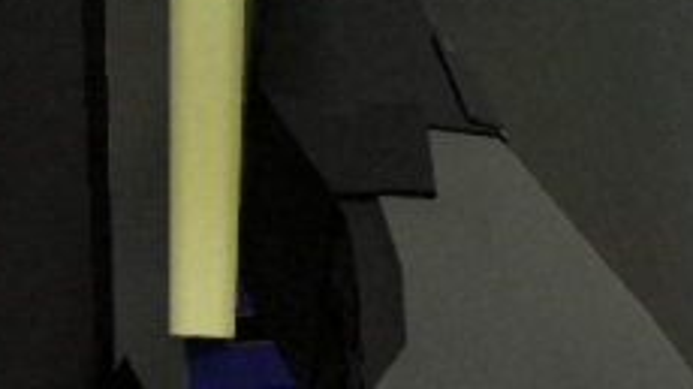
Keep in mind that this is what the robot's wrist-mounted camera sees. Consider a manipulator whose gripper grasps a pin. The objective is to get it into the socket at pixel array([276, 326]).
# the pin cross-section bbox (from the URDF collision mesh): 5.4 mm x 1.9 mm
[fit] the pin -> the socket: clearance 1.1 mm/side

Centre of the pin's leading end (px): (202, 327)
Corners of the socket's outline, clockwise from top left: (230, 316), (317, 310), (323, 337), (233, 343)
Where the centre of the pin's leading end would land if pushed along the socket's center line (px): (203, 339)
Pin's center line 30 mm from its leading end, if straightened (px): (186, 2)
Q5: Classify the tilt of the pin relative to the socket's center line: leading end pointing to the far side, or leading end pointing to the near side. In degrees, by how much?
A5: Far side, 13°
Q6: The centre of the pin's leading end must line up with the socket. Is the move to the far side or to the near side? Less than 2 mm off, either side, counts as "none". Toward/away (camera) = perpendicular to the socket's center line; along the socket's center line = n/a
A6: none
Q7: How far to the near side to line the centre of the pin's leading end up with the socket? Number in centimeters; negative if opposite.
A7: -0.1
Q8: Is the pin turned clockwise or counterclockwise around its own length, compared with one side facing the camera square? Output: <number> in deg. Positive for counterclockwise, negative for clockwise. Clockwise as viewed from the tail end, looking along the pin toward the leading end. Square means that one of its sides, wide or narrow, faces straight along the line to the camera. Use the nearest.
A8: -1
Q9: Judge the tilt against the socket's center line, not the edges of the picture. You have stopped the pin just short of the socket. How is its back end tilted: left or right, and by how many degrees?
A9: Right, 3°
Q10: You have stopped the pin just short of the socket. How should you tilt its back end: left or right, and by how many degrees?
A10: Left, 3°
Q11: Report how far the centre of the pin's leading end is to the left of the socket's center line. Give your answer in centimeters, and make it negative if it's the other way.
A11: 0.6
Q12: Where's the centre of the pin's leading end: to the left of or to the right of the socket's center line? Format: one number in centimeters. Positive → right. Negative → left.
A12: -0.6
